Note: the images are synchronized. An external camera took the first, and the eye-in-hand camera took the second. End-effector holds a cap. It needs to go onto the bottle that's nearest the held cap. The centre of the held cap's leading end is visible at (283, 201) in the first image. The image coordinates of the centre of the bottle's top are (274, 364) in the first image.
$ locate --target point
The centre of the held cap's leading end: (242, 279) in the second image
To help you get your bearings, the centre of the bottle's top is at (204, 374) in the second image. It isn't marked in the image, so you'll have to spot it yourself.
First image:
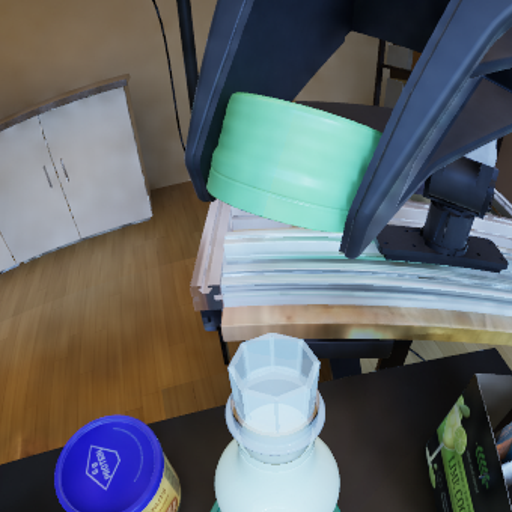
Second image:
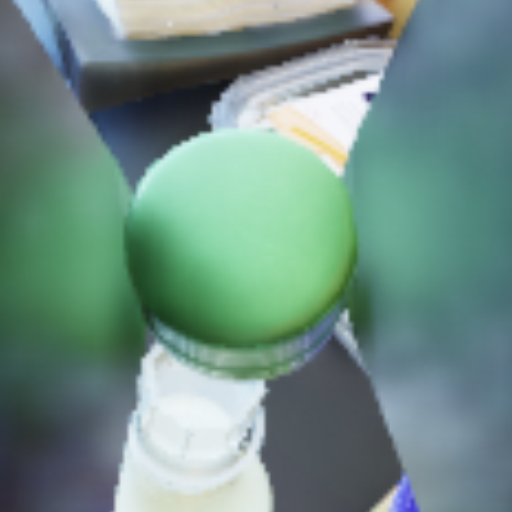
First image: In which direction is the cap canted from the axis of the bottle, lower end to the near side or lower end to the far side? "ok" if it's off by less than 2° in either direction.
near side

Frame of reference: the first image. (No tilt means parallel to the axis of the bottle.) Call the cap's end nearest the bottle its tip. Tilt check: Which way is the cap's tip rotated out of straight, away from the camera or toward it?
The tip is rotated 10° toward the camera.

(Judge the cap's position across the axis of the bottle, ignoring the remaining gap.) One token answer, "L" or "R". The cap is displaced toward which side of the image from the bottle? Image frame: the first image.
R

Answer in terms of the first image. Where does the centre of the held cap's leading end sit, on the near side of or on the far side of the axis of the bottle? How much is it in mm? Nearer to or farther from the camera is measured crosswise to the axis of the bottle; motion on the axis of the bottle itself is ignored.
far side, 5.2 mm

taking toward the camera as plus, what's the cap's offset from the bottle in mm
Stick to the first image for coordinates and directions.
-5.2 mm

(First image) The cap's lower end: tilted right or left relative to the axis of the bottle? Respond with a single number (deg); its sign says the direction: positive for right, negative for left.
-16
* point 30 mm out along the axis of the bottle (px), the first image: (270, 249)
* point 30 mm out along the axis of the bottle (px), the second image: (230, 271)
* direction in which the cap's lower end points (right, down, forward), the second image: [0.02, 0.36, 0.93]
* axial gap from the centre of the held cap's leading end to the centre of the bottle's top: 36.6 mm
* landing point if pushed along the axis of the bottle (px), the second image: (207, 405)
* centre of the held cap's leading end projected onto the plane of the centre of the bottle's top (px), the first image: (283, 347)
